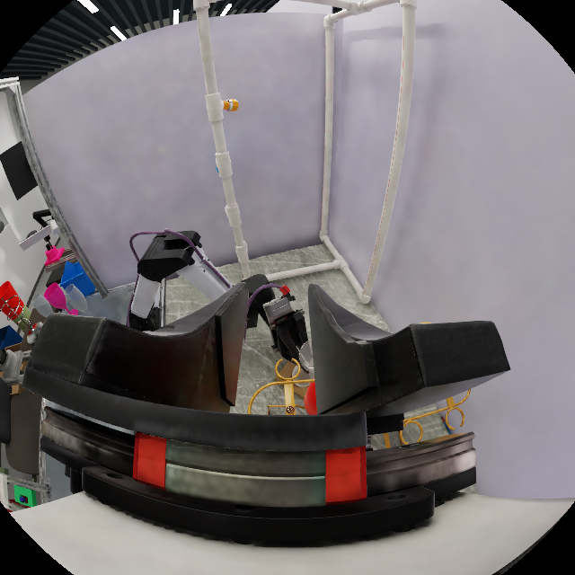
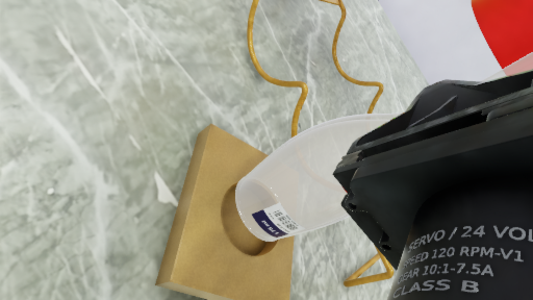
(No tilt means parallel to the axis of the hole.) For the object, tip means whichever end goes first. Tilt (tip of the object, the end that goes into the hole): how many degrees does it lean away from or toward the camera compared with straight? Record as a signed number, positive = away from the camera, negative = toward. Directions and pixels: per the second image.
-11°
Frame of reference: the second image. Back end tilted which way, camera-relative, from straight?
Away from the camera.
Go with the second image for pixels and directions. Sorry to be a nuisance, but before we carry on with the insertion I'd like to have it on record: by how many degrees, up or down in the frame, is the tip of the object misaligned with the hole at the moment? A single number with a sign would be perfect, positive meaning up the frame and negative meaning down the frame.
-5°
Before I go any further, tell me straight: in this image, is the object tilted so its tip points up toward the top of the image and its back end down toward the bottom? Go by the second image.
No
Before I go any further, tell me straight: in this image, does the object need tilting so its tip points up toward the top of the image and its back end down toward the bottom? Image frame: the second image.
Yes
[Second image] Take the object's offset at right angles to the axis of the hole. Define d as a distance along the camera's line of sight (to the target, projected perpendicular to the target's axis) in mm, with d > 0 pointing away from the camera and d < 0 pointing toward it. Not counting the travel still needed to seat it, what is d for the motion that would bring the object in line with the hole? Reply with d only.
-3
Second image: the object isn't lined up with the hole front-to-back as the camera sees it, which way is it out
back, away from the camera
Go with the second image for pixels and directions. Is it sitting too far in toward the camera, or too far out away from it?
Too far out away from it
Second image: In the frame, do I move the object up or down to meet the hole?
down
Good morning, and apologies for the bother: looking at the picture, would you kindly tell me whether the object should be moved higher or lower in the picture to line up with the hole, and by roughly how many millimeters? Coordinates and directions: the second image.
Lower, by 4 mm
